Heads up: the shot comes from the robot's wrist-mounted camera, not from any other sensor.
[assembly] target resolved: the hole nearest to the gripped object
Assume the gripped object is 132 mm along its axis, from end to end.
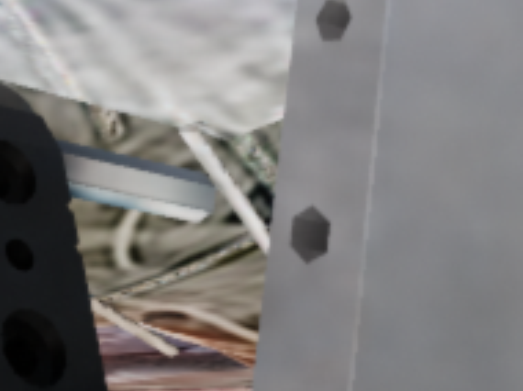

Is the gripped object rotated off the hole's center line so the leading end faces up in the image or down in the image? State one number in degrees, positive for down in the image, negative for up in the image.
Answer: 1
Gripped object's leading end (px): [200, 197]
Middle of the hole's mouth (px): [309, 234]
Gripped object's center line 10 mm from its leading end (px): [136, 183]
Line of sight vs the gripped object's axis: 48°
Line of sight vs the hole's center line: 46°
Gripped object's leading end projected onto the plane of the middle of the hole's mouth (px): [310, 219]
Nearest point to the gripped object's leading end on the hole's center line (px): [198, 212]
